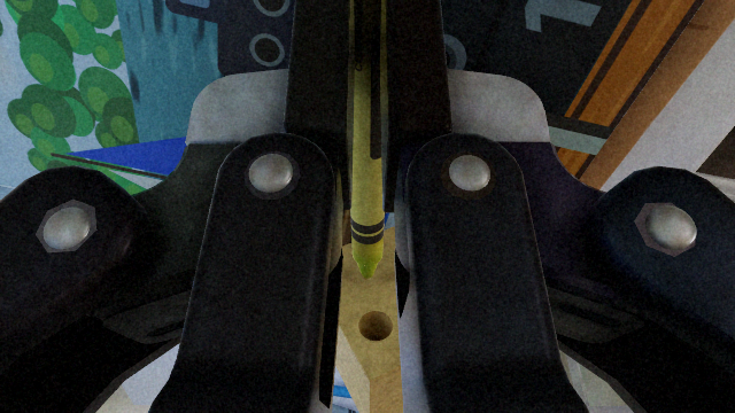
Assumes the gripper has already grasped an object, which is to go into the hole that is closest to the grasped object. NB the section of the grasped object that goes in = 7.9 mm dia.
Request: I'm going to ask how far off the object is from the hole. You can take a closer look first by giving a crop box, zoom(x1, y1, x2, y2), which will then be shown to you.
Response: zoom(290, 210, 460, 380)
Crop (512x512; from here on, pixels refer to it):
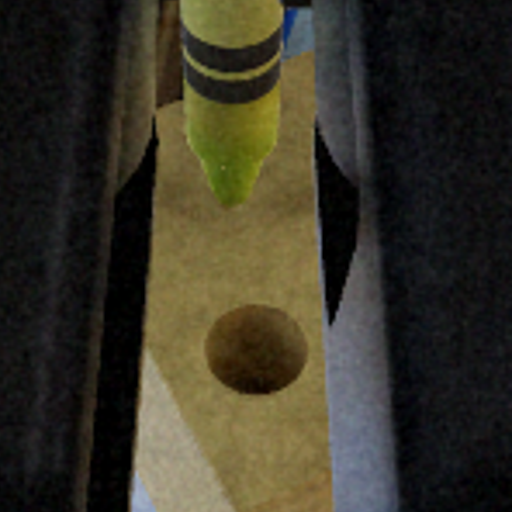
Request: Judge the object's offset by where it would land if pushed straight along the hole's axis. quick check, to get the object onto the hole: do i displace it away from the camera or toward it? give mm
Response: toward the camera, 14 mm
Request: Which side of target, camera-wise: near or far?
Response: Far.
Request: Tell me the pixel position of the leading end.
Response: (231, 197)
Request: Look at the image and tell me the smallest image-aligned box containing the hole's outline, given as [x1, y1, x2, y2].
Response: [204, 304, 308, 395]
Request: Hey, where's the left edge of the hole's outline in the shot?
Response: (204, 347)
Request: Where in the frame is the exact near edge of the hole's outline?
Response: (255, 395)
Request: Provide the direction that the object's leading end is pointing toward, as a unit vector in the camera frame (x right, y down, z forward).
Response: [0.00, 0.71, 0.70]
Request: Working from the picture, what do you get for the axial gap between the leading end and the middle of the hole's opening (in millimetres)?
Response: 2 mm
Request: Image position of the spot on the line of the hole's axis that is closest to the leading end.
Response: (256, 333)
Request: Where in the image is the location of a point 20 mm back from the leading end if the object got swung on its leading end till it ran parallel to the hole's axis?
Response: (232, 44)
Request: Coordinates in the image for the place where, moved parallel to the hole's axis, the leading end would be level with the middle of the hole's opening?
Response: (231, 213)
